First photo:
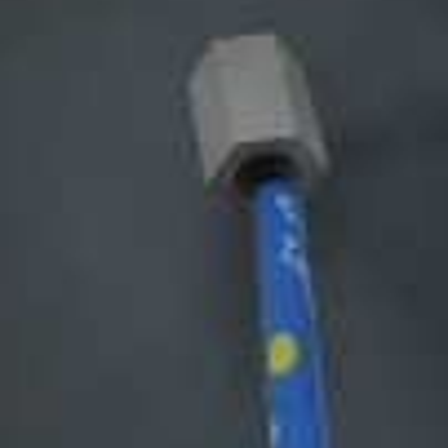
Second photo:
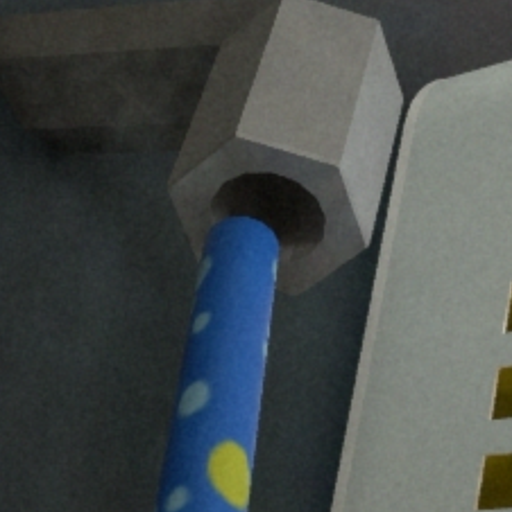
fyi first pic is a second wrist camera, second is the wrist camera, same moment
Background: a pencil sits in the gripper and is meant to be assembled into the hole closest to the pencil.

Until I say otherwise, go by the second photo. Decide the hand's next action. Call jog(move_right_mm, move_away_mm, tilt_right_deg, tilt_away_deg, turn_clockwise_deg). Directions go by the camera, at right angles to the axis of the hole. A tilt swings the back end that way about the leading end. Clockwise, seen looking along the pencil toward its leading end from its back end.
jog(1.5, -2.0, -5, 8, 0)
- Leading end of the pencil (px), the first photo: (276, 199)
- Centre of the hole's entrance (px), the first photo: (267, 177)
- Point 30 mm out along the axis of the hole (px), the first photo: (298, 332)
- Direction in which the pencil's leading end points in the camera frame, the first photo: [0.03, -0.75, 0.66]
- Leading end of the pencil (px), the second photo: (241, 247)
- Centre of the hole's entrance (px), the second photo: (267, 218)
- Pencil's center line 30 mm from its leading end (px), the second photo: (210, 451)
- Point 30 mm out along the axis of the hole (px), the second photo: (197, 447)
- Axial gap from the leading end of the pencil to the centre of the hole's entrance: 3 mm
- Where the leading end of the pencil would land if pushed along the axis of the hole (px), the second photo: (247, 229)
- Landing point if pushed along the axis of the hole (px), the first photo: (273, 186)
